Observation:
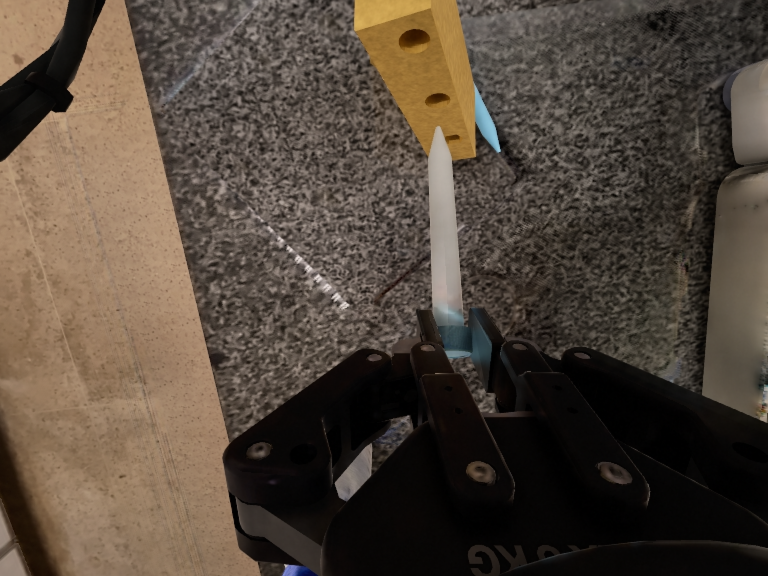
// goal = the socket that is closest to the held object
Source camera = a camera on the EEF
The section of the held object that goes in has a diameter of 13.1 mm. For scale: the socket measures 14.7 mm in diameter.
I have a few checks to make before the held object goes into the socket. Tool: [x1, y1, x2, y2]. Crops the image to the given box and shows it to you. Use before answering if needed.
[350, 80, 500, 230]
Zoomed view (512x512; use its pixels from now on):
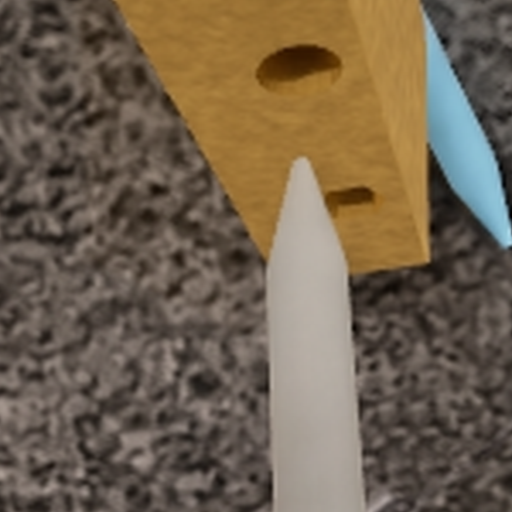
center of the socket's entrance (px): (299, 71)
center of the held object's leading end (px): (300, 164)
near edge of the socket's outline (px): (299, 44)
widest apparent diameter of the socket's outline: 88 px
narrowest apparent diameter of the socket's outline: 51 px
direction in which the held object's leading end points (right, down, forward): [0.01, -0.94, 0.35]
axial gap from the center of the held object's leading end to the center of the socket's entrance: 16.9 mm
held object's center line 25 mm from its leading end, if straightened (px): (301, 304)
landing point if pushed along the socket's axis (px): (300, 71)
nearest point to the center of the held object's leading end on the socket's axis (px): (299, 164)
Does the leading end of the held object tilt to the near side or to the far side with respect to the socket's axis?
far side
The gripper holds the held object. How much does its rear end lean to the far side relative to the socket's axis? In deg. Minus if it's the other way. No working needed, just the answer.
-15
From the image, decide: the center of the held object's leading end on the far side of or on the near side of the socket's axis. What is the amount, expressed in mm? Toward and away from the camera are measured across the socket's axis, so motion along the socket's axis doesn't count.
0.0 mm
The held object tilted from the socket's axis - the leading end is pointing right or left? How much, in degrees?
2° left
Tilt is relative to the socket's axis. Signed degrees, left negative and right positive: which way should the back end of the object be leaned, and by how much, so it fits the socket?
-2°
